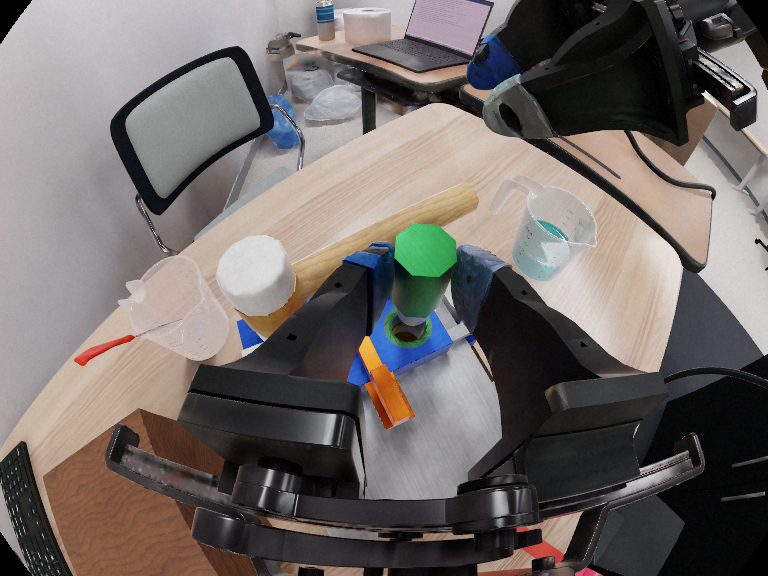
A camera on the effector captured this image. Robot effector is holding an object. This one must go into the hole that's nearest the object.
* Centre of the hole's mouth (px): [408, 325]
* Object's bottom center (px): [412, 313]
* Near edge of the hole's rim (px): [405, 342]
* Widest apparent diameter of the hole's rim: 35 px
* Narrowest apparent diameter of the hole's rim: 32 px
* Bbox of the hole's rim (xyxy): [390, 309, 425, 342]
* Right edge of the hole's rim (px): [425, 328]
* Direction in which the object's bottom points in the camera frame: [0.01, 0.43, 0.90]
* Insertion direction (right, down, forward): [0.00, 0.51, 0.86]
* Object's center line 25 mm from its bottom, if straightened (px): [416, 289]
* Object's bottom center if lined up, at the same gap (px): [409, 318]
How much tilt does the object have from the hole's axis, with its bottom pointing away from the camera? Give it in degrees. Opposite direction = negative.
6
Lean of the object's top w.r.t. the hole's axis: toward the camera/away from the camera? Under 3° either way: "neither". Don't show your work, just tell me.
Toward
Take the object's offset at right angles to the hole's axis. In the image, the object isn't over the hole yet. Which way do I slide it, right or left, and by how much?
Left, 1.2 mm
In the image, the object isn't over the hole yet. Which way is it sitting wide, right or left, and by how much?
Right, 1.2 mm
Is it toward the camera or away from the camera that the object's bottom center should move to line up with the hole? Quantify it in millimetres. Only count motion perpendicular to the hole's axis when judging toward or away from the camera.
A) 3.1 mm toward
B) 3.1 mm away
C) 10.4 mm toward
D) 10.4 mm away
A
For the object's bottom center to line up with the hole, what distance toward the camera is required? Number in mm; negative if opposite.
3.1
